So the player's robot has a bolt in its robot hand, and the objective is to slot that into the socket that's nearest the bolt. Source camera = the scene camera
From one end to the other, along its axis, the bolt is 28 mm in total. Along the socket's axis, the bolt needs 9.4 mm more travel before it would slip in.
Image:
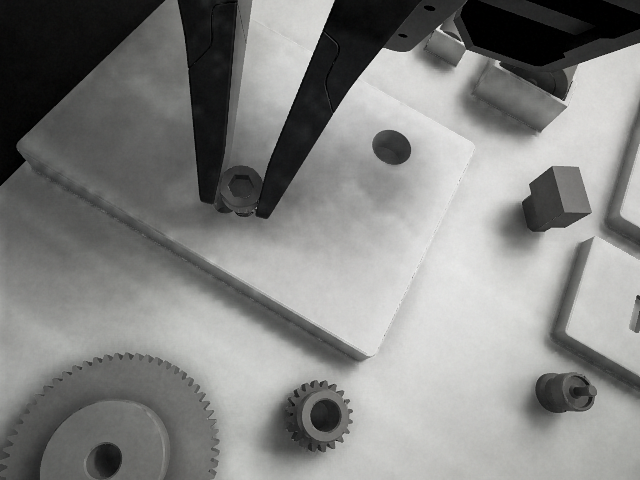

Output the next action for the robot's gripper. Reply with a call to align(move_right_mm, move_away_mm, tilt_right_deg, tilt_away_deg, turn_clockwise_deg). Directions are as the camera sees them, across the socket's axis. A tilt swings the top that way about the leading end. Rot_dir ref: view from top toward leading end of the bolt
align(-6.9, 6.2, 3, 13, 0)
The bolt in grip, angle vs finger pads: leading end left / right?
Right
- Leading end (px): (244, 206)
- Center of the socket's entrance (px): (225, 202)
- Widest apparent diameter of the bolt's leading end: 24 px
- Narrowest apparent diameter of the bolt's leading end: 22 px
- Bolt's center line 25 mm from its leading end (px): (241, 188)
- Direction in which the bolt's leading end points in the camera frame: [-0.13, 0.13, 0.98]
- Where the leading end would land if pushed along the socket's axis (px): (244, 216)
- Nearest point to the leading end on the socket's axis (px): (224, 190)
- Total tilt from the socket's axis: 13°
